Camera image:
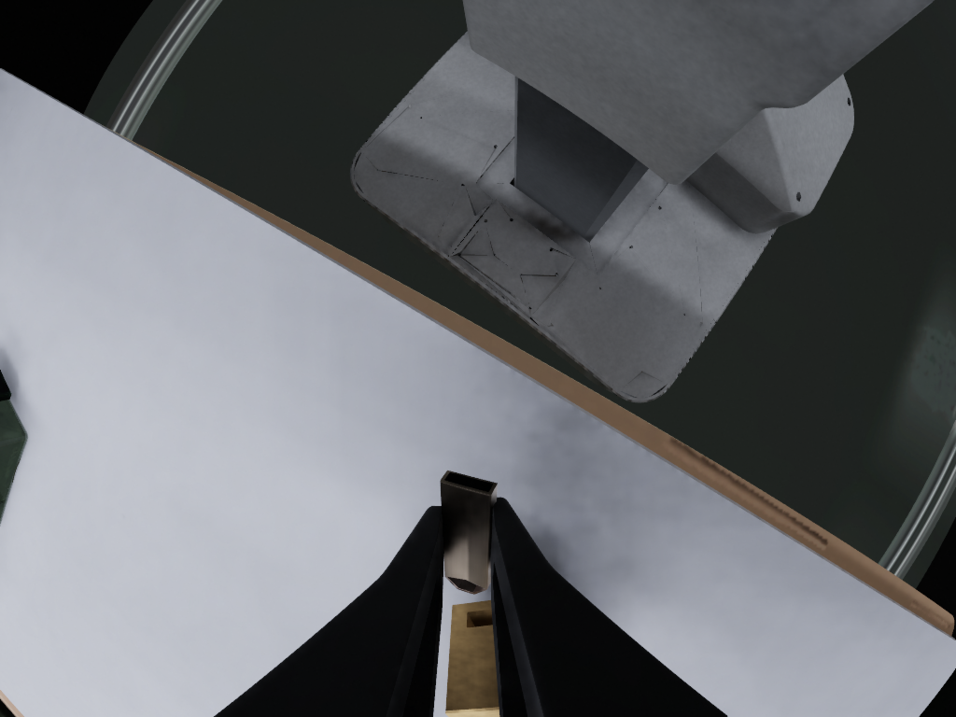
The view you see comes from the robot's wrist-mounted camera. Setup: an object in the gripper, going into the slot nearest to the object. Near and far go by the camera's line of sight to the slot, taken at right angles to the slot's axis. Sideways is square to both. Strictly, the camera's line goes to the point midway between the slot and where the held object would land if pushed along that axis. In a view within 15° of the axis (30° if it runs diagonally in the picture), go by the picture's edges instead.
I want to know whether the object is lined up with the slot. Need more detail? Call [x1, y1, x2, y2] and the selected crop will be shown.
[350, 440, 580, 670]
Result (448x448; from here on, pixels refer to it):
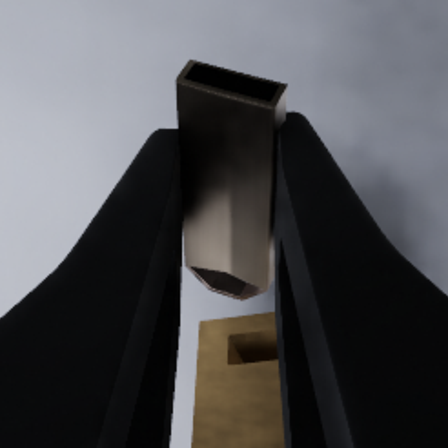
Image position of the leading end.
(231, 284)
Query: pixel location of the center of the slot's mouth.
(269, 345)
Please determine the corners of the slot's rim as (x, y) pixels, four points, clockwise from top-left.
(228, 335), (310, 324), (311, 355), (227, 365)
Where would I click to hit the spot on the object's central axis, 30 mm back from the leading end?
(231, 130)
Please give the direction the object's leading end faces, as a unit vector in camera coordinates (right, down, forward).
[-0.01, 0.90, 0.44]
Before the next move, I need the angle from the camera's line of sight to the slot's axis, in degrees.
35°
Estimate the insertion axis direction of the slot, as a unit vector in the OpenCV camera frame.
[0.26, 0.87, 0.43]
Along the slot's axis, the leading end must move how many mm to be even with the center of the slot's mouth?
22 mm
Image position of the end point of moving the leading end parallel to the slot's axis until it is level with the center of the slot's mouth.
(270, 363)
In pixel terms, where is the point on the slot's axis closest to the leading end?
(230, 264)
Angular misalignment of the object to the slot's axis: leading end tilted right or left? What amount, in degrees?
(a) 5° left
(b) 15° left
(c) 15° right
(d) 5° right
b
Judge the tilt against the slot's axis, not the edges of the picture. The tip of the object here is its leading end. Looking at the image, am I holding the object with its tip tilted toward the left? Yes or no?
Yes
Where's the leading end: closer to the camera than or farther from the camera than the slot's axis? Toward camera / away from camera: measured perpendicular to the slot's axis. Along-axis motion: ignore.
closer
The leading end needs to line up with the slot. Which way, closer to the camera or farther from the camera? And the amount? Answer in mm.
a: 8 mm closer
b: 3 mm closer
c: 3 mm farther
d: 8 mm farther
c
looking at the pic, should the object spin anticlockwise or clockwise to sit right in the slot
anticlockwise
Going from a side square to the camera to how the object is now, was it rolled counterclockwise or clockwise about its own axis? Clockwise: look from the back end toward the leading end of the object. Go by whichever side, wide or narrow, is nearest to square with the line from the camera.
clockwise
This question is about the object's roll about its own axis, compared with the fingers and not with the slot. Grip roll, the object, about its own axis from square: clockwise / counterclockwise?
clockwise
